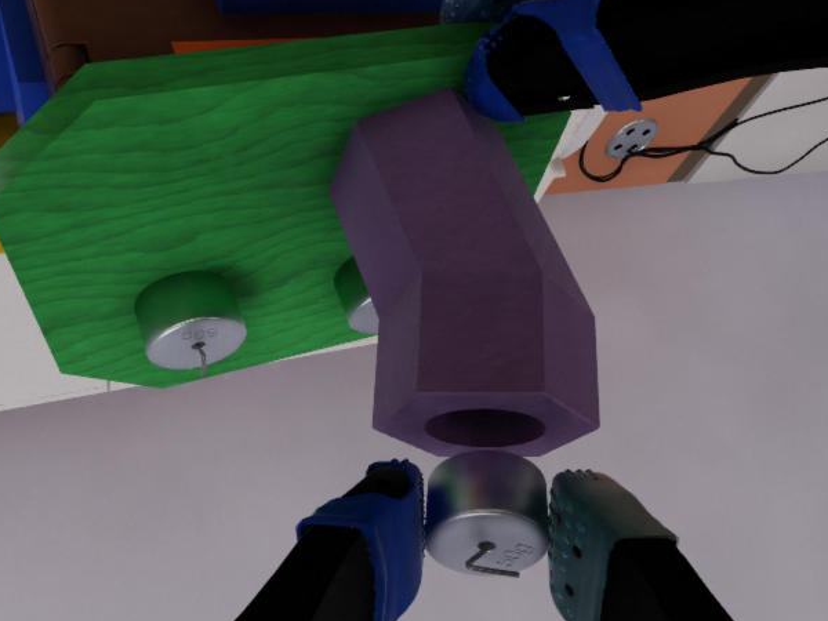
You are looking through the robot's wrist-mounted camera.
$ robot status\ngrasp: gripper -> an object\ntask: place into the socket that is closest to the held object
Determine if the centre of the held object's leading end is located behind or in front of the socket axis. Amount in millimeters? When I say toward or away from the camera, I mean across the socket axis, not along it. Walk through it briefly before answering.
Leading end at [487, 484], socket at [485, 429]
Gap along the axis ≈ 10.4 mm
Pushed straight in, it lands at [487, 436]
Its miss has a component of 6.8 px away from the viewer
Scale that way ≈ 1.47 px/mm
Offset = 6.8 / 1.47 = 4.6 mm
Answer: behind, 4.6 mm
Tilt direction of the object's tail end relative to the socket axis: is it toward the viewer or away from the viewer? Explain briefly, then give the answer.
If it were straight, the object would be seen about 76° from end-on
It's seen about 55° from end-on
Its tail end leans 76 - 55 = 21° toward the viewer, so its leading end points away from the viewer
Answer: toward
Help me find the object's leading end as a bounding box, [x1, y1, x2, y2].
[428, 447, 546, 516]
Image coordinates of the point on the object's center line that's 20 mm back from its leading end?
[486, 570]
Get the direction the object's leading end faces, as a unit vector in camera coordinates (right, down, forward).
[0.02, -0.72, 0.69]
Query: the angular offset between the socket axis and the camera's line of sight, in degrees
72 degrees
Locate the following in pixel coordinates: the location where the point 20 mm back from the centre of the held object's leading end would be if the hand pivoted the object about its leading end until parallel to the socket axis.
[486, 582]
